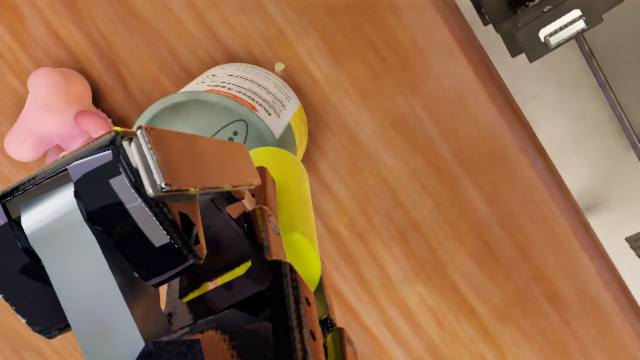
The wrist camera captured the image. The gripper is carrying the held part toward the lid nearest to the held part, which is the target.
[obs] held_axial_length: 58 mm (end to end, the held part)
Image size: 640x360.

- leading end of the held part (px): (268, 183)
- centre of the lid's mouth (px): (205, 172)
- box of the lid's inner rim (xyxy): [133, 100, 277, 239]
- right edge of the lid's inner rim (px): (278, 177)
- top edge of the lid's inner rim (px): (199, 99)
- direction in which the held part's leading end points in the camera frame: [-0.08, -0.42, 0.90]
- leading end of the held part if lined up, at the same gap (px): (194, 184)
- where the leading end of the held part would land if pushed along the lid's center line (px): (275, 171)
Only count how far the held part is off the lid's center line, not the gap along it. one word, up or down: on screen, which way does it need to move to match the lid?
down
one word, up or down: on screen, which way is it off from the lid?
up
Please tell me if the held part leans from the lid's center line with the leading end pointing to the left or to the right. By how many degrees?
left, 13.6°
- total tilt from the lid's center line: 13.7°
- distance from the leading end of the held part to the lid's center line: 29 mm
